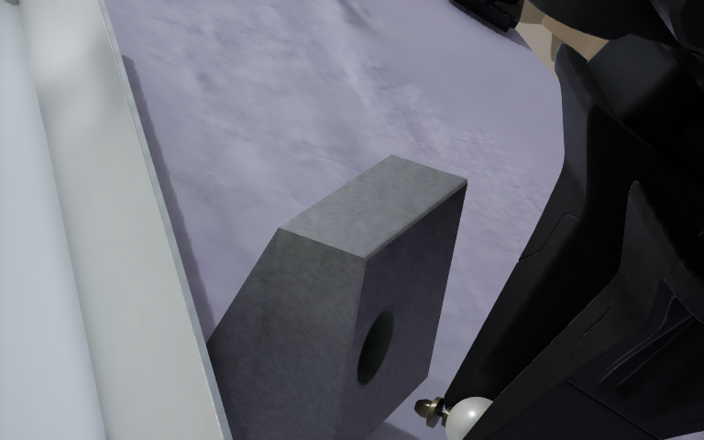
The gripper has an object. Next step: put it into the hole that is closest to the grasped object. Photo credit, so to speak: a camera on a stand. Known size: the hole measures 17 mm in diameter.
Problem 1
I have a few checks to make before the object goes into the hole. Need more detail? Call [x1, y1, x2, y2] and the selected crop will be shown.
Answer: [290, 220, 510, 440]
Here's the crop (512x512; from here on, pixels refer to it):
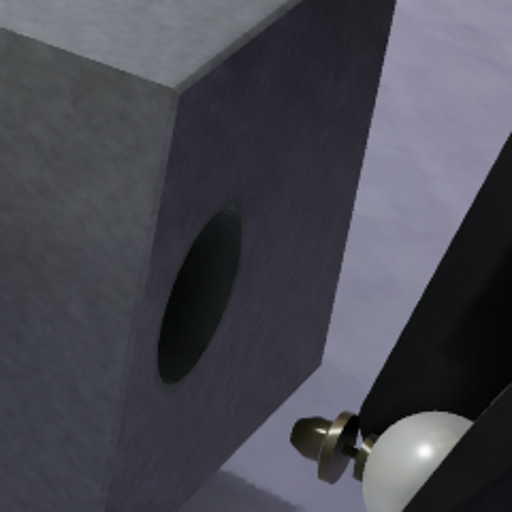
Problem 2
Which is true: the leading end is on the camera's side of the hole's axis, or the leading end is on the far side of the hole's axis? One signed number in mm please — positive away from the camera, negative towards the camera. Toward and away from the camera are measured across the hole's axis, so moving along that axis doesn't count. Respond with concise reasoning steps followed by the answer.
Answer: Leading end at (293, 430), hole at (200, 295)
Gap along the axis ≈ 11.2 mm
Pushed straight in, it lands at (183, 387)
Its miss has a component of 16.6 px away from the camera
Scale that way ≈ 3.29 px/mm
Offset = 16.6 / 3.29 = 5.0 mm
So: 5.0
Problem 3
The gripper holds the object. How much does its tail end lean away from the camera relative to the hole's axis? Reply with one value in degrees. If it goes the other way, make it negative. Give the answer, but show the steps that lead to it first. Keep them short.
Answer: Leading end at (293, 430)
10 mm back along its center line: (394, 469)
If it were straight, that would be at (394, 469)
The difference has a component of 0.2 px towards the camera
At about 2.62 px/mm, that's 0.2 / 2.62 = 0.1 mm
Its tail end leans asin(0.1 / 10) = 1° that way, so its leading end points away from the camera
So: -1
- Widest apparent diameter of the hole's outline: 188 px
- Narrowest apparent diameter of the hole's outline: 56 px
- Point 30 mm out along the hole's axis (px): (507, 412)
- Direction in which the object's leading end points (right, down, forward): [-0.89, -0.30, 0.35]
